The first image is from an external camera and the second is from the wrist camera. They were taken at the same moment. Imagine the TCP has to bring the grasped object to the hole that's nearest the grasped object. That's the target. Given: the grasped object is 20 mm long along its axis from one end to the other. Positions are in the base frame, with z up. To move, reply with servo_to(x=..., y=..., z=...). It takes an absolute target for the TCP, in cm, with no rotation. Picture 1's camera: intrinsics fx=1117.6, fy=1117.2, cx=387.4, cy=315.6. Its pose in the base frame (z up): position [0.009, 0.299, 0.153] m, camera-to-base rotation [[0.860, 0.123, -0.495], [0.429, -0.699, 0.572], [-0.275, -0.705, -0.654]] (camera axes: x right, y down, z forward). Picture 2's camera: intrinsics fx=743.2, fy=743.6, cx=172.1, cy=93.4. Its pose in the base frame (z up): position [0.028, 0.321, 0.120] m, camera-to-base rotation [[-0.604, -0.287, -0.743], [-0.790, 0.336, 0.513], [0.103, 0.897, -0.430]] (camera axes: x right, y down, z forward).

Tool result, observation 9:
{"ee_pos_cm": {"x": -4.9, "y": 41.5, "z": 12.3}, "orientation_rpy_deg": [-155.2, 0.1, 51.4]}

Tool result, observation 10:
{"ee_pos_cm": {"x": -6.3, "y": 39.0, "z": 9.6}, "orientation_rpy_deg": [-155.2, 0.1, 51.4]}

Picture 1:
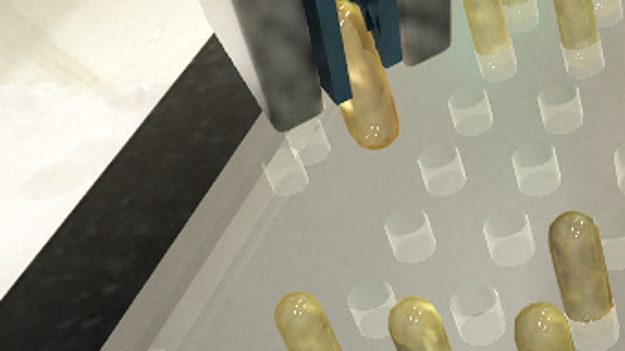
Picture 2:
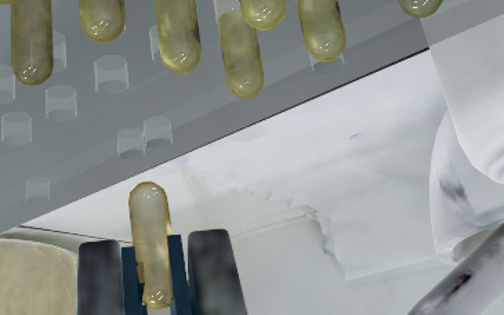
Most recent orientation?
[-155.2, 0.1, 51.4]

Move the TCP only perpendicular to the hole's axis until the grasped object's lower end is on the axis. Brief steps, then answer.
Now at {"x": -6.3, "y": 39.0, "z": 9.6}
Move by {"x": 0.5, "y": 0.2, "z": 0.0}
x: -6.3 + 0.5 = -5.8
y: 39.0 + 0.2 = 39.2
z: 9.6 + 0.0 = 9.6
=> servo_to(x=-5.8, y=39.2, z=9.6)

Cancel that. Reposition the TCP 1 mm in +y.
servo_to(x=-6.3, y=39.1, z=9.6)
